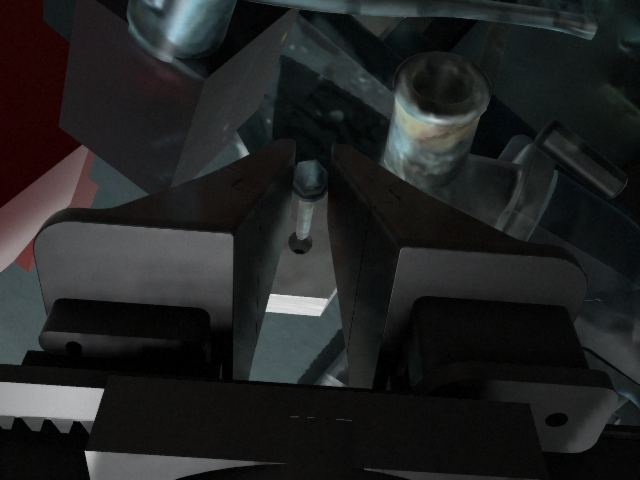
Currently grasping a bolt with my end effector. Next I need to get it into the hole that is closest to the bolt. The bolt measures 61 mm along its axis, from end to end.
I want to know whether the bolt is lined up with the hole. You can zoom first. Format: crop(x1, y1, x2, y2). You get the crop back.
crop(240, 190, 340, 290)
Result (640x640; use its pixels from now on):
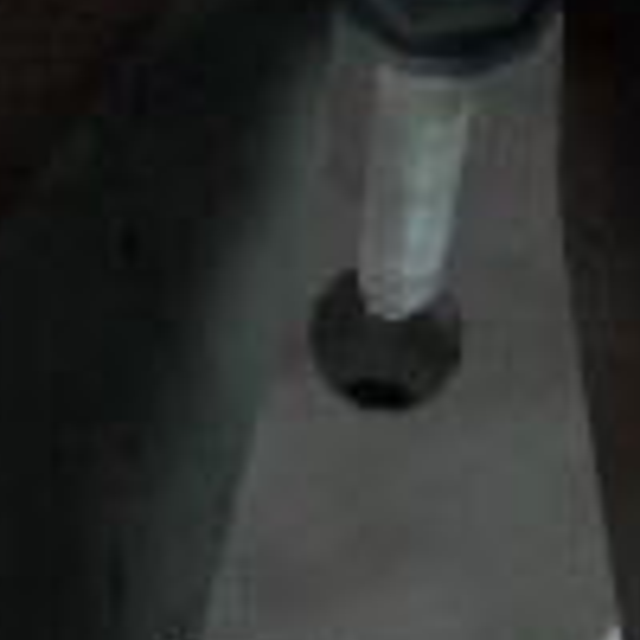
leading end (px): (399, 276)
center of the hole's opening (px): (386, 335)
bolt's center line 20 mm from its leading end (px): (413, 174)
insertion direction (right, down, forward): [-0.06, 0.22, 0.97]
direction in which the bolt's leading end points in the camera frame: [-0.05, 0.23, 0.97]
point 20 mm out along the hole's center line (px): (397, 251)
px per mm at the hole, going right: 18.0
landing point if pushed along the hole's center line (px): (387, 365)
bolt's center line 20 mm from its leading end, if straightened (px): (413, 177)
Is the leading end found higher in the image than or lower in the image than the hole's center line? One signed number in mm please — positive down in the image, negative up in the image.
2
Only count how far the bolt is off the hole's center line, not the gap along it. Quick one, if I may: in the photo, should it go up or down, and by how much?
Up, 2 mm
